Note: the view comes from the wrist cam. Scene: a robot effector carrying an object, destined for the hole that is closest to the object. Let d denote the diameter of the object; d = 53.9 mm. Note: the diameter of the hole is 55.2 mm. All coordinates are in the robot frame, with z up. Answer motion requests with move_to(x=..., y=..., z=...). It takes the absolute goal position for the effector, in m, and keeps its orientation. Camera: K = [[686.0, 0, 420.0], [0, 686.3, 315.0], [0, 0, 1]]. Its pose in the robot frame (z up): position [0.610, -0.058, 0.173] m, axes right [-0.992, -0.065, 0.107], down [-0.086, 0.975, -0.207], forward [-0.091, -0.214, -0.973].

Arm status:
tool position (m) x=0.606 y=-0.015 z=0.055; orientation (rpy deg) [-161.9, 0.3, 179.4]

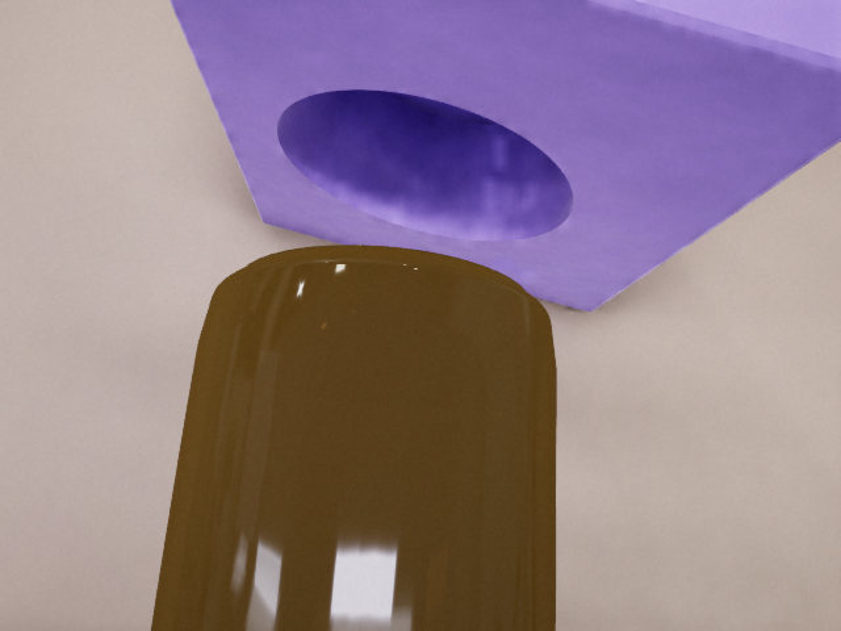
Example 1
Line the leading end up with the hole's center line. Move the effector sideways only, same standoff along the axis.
move_to(x=0.605, y=-0.015, z=0.043)
